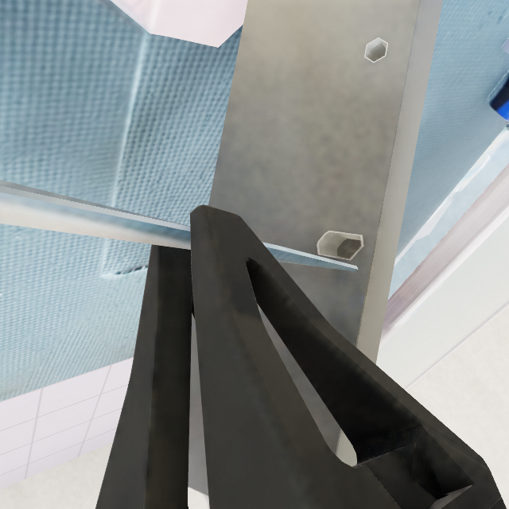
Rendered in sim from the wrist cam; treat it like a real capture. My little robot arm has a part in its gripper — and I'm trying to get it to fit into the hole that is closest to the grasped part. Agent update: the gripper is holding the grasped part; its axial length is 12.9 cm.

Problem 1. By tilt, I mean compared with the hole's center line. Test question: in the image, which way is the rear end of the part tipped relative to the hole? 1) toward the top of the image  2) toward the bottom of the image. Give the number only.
2

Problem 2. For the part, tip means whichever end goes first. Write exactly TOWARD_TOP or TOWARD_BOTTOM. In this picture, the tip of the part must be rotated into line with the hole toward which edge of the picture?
TOWARD_BOTTOM

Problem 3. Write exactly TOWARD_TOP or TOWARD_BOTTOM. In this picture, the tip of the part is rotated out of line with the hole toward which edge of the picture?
TOWARD_TOP

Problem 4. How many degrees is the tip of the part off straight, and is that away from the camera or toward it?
4°, toward the camera

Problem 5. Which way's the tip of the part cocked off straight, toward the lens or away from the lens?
Toward

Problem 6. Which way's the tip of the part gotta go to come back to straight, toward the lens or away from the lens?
Away

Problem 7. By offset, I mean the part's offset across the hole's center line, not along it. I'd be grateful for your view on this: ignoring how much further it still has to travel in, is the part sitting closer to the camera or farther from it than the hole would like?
closer

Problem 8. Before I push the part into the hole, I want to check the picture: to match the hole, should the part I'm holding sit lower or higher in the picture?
higher

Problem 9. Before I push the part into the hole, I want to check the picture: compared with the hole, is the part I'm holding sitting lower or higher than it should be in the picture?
lower

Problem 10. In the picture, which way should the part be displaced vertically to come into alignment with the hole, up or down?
Up
